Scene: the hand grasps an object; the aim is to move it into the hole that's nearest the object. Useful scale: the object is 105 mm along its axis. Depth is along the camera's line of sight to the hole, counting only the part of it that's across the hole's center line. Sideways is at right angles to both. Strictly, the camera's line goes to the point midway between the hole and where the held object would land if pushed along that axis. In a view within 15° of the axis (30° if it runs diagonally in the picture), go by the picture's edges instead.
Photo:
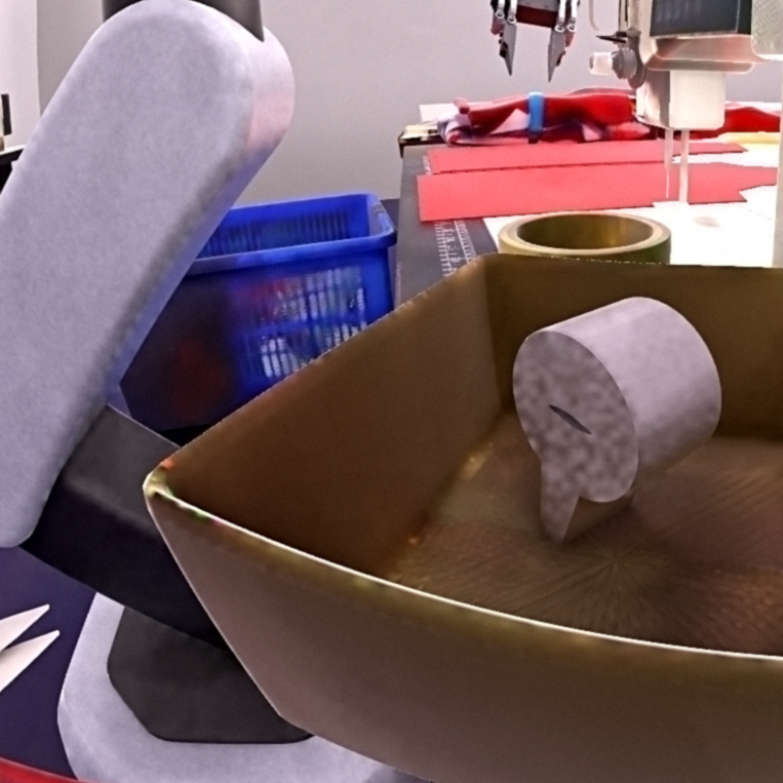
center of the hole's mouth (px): (569, 419)
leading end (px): (53, 618)
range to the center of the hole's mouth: 13.8 cm
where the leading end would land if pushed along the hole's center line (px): (558, 412)

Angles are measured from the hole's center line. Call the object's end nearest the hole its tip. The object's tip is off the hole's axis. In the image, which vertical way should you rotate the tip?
Down

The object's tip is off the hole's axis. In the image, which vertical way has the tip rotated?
Up

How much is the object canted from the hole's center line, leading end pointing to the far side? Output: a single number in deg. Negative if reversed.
1

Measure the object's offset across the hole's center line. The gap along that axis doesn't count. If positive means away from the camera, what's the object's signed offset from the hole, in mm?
+2.6 mm
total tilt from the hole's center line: 10°
